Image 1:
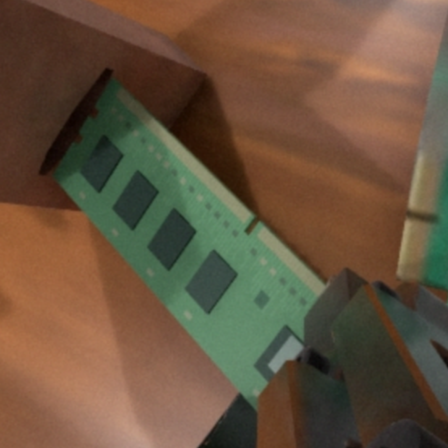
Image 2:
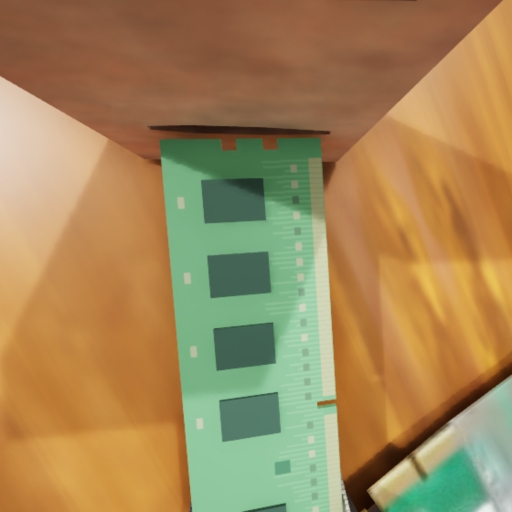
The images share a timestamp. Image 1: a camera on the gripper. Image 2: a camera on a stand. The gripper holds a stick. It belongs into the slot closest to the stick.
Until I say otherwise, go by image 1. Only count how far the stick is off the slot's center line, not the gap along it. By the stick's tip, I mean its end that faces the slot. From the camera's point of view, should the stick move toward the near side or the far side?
Toward the near side.
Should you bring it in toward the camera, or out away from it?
In toward the camera
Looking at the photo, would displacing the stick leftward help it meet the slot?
Yes
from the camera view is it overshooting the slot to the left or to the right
to the right
